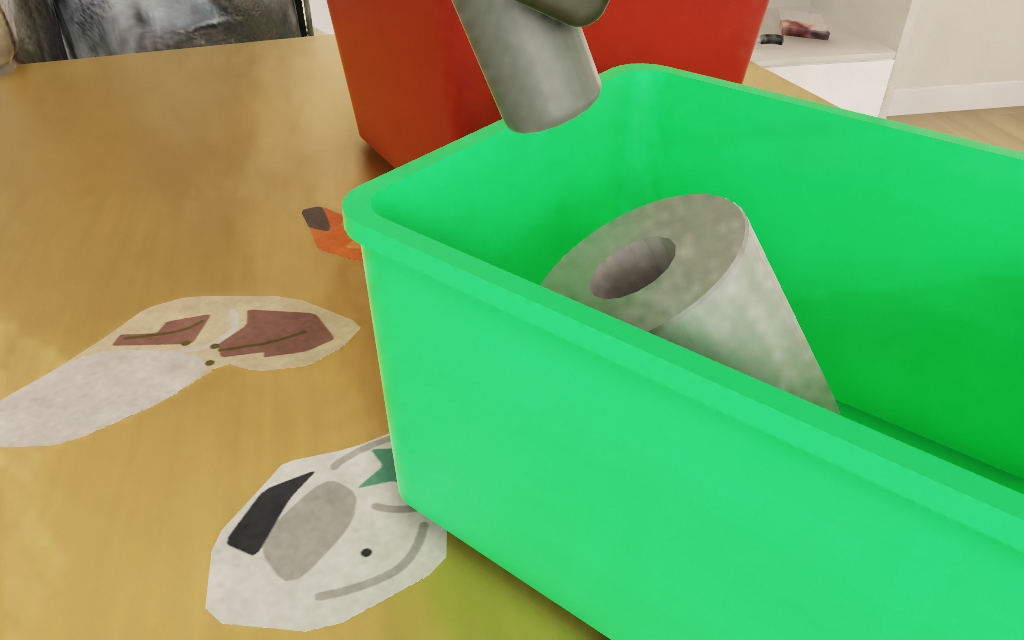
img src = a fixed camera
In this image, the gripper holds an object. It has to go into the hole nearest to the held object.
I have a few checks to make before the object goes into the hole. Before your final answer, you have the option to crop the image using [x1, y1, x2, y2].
[390, 0, 860, 470]
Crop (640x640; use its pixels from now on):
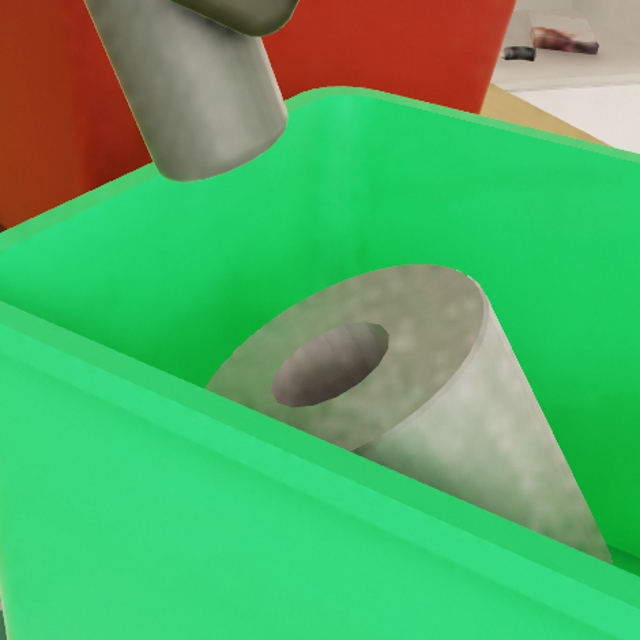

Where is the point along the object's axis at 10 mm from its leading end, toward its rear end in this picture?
(193, 70)

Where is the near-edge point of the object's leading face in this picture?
(237, 173)

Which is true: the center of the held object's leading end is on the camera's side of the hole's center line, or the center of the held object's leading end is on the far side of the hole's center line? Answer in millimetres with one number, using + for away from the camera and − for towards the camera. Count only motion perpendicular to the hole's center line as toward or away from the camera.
-3.5

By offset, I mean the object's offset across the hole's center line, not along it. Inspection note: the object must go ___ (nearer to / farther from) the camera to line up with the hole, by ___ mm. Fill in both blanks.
Farther from, 3.5 mm

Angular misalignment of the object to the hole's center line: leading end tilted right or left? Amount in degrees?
Left, 8°

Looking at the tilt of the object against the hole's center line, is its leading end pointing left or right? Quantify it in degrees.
Left, 8°

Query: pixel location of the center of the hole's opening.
(329, 363)

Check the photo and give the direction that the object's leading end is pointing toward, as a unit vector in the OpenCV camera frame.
[0.39, 0.79, 0.48]

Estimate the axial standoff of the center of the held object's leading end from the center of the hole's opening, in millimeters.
32.0 mm

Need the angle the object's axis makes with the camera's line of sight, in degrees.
73°

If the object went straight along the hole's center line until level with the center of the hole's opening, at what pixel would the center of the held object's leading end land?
(349, 367)

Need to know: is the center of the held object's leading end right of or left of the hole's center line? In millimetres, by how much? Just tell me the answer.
Right, 2.0 mm

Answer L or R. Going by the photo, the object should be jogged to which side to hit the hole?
L

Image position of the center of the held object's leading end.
(226, 154)

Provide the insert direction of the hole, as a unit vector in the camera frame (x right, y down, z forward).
[0.51, 0.73, 0.46]

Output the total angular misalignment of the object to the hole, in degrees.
8°
